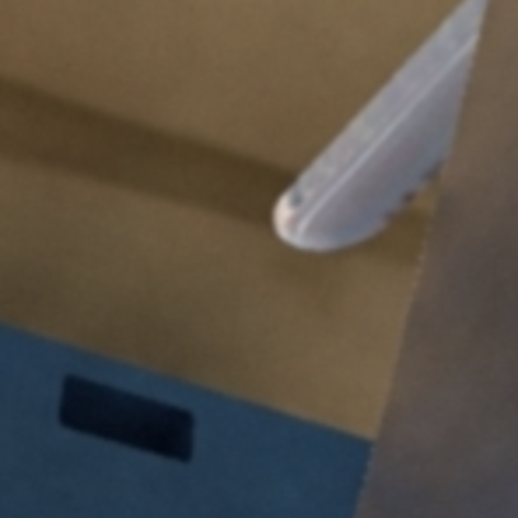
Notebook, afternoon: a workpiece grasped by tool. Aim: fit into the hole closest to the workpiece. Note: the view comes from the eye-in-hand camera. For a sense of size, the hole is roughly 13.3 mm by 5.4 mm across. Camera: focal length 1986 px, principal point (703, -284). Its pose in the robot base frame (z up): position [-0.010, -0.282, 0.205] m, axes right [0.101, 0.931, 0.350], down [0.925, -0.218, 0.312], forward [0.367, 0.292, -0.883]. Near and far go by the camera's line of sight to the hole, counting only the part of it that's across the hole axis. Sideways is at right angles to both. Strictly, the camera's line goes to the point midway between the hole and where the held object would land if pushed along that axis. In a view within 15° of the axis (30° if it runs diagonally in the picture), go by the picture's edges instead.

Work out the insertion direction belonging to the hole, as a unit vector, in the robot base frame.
[0.71, -0.61, -0.35]
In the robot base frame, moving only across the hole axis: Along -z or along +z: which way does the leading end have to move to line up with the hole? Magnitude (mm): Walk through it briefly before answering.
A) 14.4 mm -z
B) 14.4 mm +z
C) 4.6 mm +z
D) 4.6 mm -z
Move right ≈ -0.5 mm, along [0.69, 0.52, 0.50]
Move farther from the camera ≈ -6.1 mm, along [0.12, 0.59, -0.80]
z: -0.5 × 0.5 + -6.1 × -0.8 = 4.6 mm
=> C
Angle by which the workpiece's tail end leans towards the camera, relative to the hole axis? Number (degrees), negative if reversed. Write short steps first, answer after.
If it were straight, the workpiece would be seen about 49° from end-on
It's seen about 43° from end-on
Its tail end leans 49 - 43 = 6° closer to the camera, so its leading end points farther from the camera
=> 6
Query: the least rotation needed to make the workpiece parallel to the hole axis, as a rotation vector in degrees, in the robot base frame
[-4, -4, -2]
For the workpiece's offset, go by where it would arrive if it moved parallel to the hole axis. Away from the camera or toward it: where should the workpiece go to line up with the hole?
Toward it
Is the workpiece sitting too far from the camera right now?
Yes
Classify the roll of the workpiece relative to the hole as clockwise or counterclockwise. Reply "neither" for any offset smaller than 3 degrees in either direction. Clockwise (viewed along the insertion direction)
Counterclockwise
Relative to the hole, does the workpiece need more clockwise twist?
Yes.
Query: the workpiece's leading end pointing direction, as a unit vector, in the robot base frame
[0.71, -0.55, -0.43]
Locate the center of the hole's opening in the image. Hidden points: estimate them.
(128, 418)
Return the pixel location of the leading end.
(302, 240)
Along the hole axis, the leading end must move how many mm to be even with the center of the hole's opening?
23.3 mm
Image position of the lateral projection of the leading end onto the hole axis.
(265, 272)
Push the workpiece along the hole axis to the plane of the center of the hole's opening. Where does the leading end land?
(168, 384)
